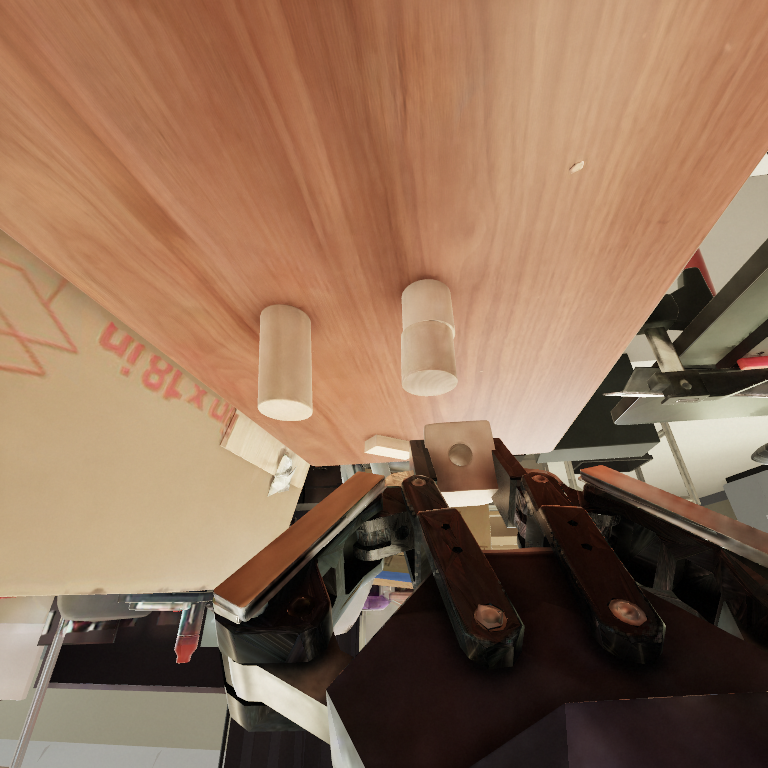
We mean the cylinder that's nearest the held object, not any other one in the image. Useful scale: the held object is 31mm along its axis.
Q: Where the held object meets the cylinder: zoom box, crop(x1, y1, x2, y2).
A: crop(340, 300, 560, 520)
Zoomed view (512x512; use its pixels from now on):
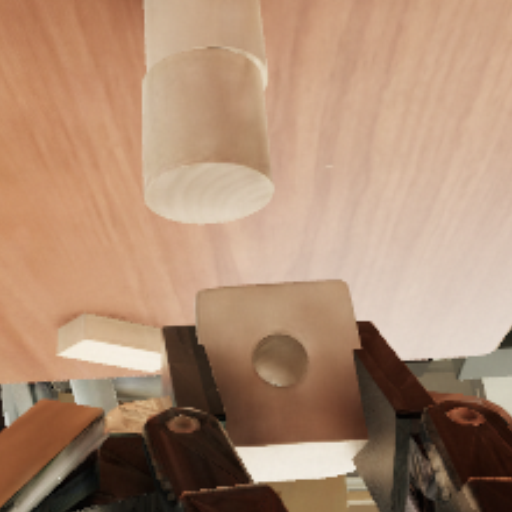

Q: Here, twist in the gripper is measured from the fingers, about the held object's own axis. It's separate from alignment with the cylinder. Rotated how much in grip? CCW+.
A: +5°

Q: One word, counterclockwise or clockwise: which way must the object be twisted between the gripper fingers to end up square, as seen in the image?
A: clockwise

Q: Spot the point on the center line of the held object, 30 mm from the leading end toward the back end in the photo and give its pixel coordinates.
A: (285, 462)

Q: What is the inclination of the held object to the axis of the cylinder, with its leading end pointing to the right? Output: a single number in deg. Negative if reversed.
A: -1

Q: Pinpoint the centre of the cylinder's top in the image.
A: (208, 195)

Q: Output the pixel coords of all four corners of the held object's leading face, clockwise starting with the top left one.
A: (193, 287), (348, 277), (330, 333), (195, 341)

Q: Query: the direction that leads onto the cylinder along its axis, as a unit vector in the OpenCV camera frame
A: [-0.01, -0.88, 0.47]

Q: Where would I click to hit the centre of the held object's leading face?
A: (266, 311)

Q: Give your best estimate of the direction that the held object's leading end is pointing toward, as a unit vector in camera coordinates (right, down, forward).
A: [-0.02, -0.86, 0.51]

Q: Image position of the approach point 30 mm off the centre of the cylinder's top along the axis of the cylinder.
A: (218, 325)

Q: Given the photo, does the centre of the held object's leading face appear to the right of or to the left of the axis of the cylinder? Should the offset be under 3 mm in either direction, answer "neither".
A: right

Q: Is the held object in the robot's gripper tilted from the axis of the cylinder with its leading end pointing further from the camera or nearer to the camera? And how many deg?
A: further, 2°

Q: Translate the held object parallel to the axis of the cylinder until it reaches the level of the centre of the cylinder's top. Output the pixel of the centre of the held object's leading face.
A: (253, 190)

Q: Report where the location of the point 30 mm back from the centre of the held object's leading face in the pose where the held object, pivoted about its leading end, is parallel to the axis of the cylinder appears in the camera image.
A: (282, 463)
